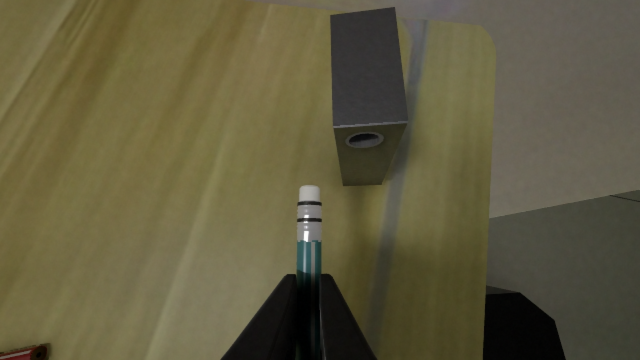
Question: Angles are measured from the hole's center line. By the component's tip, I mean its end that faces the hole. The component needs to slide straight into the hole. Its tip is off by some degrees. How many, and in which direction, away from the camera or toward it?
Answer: 3 degrees, toward the camera.
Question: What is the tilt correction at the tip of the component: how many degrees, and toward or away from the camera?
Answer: 3° away from the camera
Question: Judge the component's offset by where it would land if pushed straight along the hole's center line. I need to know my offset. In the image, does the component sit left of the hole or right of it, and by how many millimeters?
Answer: Left of it, 18.4 mm
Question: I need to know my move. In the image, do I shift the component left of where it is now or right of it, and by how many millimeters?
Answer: Right of it, 18.4 mm
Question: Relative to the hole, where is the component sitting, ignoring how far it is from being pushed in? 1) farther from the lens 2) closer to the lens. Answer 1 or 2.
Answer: 1
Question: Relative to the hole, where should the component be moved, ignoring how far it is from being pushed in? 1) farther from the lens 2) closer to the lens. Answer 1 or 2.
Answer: 2
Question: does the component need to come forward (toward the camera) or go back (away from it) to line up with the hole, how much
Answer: forward, 2.1 mm
